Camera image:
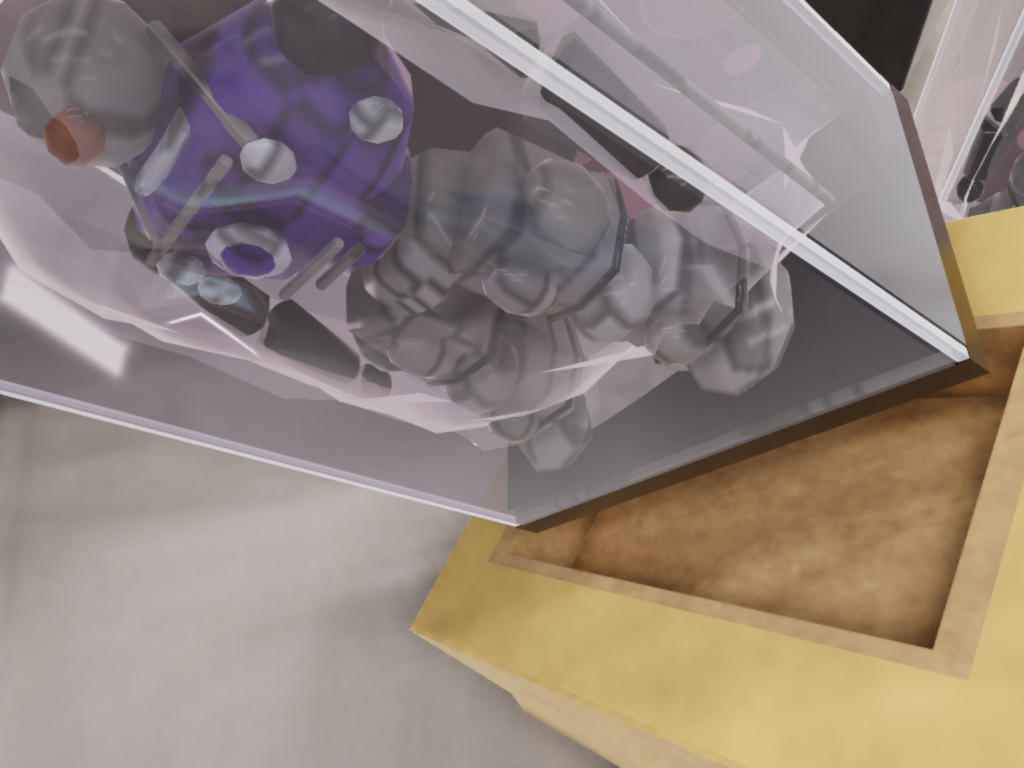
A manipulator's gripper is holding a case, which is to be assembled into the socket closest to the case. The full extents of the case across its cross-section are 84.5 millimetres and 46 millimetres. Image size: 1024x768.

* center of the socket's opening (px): (717,461)
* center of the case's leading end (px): (698,344)
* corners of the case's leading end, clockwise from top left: (533,328), (907,99), (990,372), (536,533)
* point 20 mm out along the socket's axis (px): (644,391)
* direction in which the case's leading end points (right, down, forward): [0.77, 0.29, 0.57]
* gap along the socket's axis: 12 mm
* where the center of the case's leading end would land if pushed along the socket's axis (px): (736,384)
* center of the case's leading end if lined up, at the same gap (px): (676,421)
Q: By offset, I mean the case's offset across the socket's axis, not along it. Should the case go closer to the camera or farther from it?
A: Closer
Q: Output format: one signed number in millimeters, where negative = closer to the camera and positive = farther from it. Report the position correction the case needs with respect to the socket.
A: -12
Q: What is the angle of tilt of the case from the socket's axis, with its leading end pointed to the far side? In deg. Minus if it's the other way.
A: 12
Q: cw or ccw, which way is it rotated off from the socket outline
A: ccw
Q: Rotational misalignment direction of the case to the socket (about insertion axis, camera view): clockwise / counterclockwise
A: counterclockwise
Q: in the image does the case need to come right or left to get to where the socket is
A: left
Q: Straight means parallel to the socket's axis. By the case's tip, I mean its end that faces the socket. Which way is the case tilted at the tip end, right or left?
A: Right
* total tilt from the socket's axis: 19°
